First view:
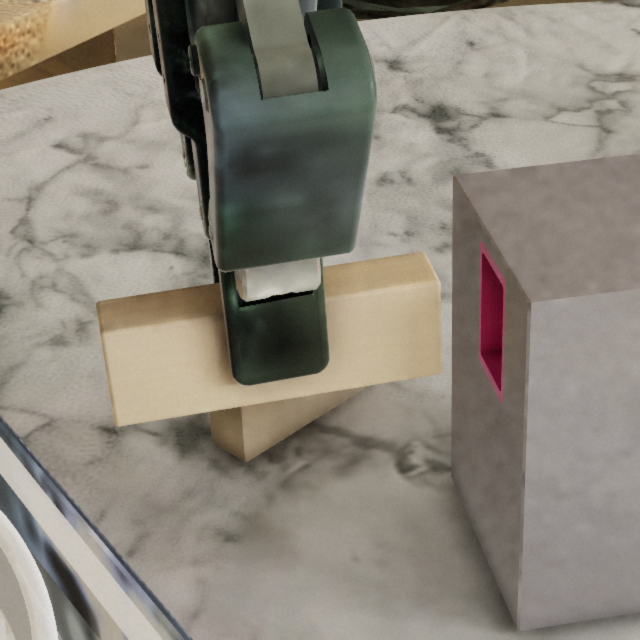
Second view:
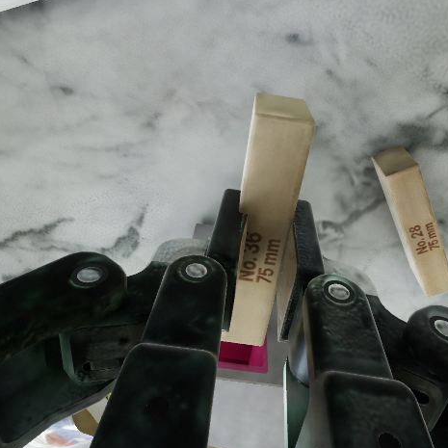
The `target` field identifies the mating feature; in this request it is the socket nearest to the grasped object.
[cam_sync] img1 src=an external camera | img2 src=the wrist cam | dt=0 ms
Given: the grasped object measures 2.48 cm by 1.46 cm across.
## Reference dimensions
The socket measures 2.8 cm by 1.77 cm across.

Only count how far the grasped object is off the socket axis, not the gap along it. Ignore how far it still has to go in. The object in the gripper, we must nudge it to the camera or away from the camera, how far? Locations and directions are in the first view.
Away from the camera, 3.7 mm.

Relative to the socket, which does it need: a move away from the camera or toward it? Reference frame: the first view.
away

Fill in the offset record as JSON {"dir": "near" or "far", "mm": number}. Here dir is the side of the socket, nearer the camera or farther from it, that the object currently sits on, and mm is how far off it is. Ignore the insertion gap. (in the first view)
{"dir": "near", "mm": 3.7}

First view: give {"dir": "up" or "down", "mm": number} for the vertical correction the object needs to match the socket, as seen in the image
{"dir": "down", "mm": 3.8}

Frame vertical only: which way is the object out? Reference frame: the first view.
Toward the top

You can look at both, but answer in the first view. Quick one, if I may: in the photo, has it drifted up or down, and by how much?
Up, 3.8 mm

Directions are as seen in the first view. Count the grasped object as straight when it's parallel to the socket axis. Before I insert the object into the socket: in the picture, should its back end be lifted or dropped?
Lifted
